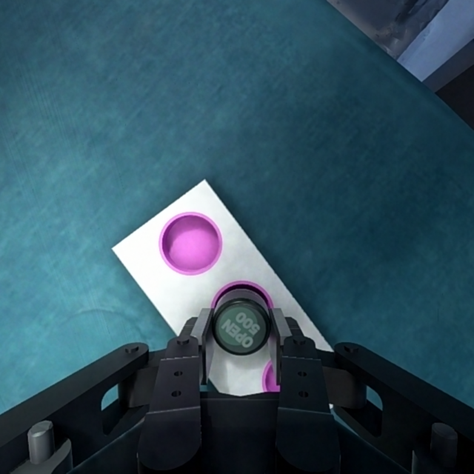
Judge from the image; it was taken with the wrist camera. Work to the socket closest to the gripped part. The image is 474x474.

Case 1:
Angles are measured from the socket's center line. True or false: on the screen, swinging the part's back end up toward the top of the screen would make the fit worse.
False

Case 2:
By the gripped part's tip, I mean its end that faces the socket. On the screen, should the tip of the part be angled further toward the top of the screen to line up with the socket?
No
